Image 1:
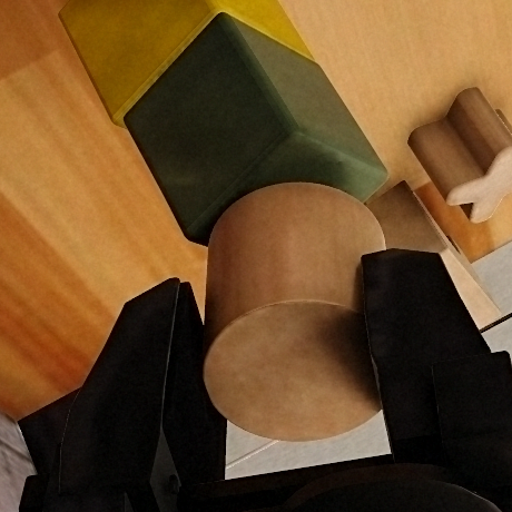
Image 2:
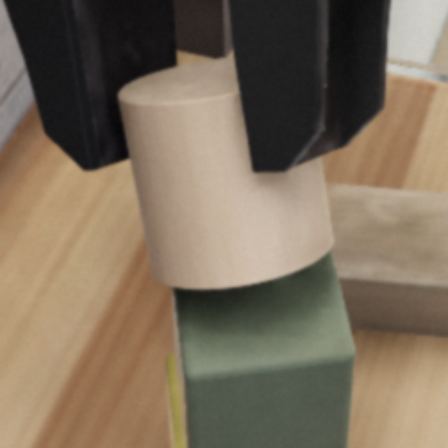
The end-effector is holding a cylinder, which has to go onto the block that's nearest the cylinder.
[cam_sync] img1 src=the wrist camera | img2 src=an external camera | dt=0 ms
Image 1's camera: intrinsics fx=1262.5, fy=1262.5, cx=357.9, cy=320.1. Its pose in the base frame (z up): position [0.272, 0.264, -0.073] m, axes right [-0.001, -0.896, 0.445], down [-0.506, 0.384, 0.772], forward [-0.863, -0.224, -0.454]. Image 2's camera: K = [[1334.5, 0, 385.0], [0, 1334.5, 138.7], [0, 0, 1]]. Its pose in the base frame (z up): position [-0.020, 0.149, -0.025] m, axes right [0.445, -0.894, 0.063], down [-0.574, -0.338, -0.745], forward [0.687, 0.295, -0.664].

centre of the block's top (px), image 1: [292, 209]
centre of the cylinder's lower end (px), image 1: [297, 253]
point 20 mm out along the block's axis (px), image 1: [346, 303]
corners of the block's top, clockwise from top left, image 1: [182, 243], [297, 131], [396, 178], [288, 276]
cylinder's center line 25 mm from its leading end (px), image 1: [300, 360]
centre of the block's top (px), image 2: [259, 295]
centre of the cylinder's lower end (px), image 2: [242, 254]
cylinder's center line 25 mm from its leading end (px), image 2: [215, 99]
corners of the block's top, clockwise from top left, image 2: [167, 240], [326, 224], [358, 354], [184, 375]
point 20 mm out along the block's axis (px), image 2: [259, 205]
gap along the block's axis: 8.0 mm
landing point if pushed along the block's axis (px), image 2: [243, 288]
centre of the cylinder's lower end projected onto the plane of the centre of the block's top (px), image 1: [276, 216]
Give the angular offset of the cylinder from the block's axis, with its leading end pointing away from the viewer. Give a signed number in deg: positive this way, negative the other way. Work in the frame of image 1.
24
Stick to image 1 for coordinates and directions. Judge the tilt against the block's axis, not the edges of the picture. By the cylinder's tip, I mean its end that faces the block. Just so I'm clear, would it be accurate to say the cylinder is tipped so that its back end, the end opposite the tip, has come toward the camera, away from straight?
Yes
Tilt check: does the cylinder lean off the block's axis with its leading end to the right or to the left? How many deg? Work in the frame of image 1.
right, 17 degrees
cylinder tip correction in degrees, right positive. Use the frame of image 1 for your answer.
-17
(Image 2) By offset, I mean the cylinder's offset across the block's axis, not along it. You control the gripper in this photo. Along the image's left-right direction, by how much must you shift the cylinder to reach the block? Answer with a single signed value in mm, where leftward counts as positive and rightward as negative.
-2.6 mm
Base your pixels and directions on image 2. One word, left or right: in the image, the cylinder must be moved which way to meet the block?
right
